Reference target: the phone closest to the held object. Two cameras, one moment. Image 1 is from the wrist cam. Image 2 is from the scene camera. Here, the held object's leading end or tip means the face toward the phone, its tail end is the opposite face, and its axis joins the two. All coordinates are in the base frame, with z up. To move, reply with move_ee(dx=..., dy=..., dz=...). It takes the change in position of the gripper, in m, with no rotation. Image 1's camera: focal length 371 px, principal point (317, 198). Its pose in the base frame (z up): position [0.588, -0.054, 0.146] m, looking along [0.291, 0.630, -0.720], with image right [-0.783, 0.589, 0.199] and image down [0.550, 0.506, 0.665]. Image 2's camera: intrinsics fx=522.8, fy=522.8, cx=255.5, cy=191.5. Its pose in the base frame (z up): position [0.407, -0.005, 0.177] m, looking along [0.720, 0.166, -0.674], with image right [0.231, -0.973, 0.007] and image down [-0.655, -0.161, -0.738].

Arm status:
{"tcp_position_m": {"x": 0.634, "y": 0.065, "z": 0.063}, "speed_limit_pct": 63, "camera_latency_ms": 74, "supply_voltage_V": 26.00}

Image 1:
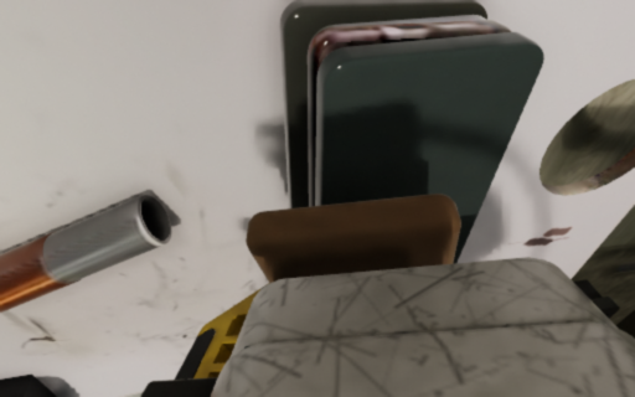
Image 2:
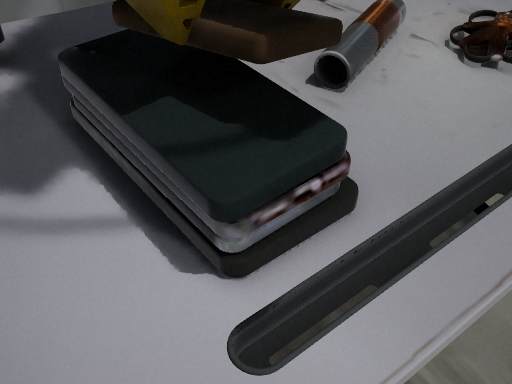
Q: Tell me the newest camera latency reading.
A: 74 ms

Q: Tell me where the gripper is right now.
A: {"x": 0.634, "y": 0.065, "z": 0.063}

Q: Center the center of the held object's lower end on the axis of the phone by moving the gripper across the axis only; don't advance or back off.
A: move_ee(dx=-0.020, dy=0.013, dz=0.000)
